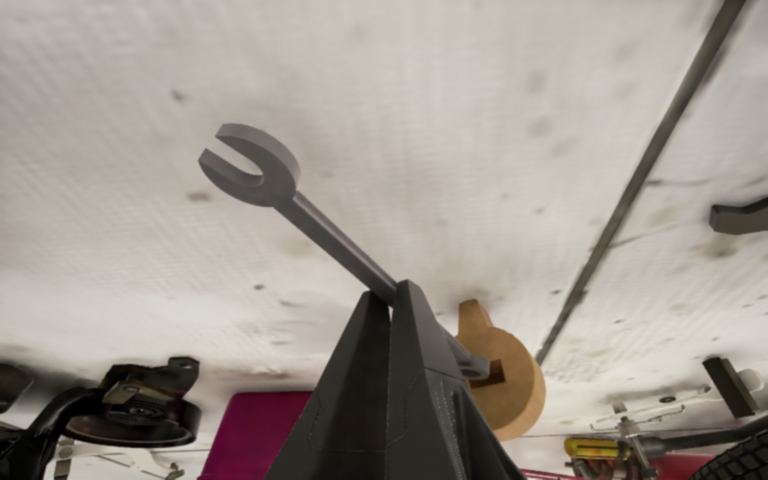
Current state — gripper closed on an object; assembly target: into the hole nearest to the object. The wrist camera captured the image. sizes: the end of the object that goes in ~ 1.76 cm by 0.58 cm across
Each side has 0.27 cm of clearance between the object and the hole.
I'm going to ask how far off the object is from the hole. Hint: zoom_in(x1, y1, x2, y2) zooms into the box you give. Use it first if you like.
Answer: zoom_in(430, 310, 550, 430)
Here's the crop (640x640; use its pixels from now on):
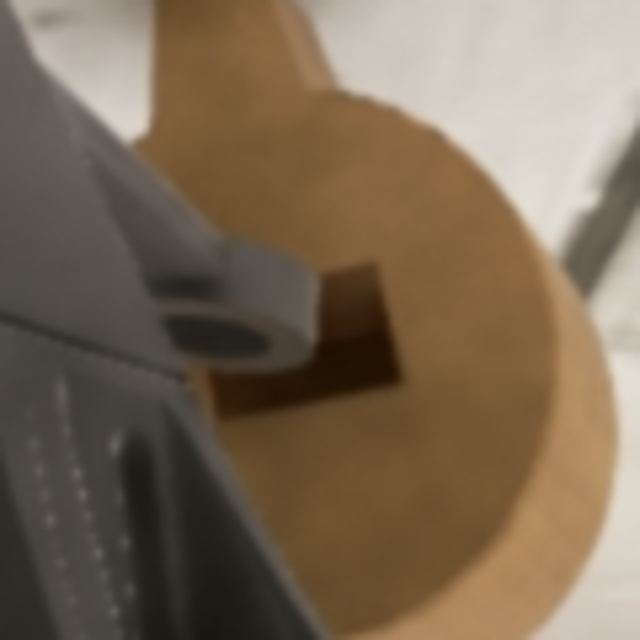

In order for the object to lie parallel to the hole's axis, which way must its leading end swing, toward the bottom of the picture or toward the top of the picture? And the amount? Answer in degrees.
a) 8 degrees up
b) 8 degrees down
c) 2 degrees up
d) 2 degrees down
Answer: c

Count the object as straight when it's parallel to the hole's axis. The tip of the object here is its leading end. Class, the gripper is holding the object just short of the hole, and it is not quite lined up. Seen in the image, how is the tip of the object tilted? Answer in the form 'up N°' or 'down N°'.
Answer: down 2°

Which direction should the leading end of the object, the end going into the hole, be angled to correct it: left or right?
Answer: left

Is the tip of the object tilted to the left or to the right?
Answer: The tip is tilted to the right.

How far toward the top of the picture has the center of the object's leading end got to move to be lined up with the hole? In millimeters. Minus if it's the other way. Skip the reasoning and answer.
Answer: 2.2

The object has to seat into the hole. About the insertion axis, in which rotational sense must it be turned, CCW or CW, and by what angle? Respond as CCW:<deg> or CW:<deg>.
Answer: CCW:13

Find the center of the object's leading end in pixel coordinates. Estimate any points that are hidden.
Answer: (250, 339)

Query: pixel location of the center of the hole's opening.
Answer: (268, 348)

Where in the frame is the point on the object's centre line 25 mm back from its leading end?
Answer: (128, 231)

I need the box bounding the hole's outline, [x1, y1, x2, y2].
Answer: [143, 260, 403, 434]

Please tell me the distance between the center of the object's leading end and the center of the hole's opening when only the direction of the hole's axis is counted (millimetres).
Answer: 8.7 mm
